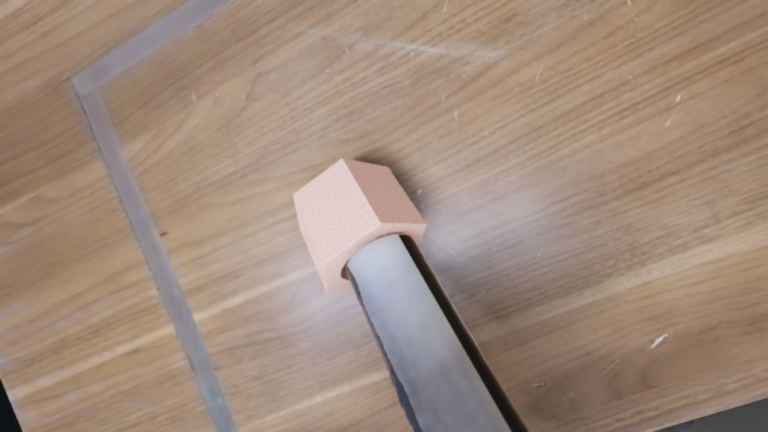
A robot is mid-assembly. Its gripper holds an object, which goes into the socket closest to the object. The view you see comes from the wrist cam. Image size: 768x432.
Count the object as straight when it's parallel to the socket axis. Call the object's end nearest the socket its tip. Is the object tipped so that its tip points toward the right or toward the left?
Its tip points toward the right.

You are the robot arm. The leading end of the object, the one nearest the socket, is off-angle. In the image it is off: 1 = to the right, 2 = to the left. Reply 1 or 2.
1

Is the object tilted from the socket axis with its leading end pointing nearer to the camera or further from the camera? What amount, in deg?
nearer, 0.1°

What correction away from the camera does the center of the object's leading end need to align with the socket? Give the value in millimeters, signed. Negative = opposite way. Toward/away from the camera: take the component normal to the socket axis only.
7.0
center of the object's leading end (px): (379, 254)
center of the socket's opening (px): (376, 259)
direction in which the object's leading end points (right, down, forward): [-0.42, -0.75, 0.51]
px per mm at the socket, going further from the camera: 0.6
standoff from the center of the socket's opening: 1.7 mm
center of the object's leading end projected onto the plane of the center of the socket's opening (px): (378, 252)
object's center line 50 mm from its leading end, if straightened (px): (420, 327)
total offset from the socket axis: 7.9 mm
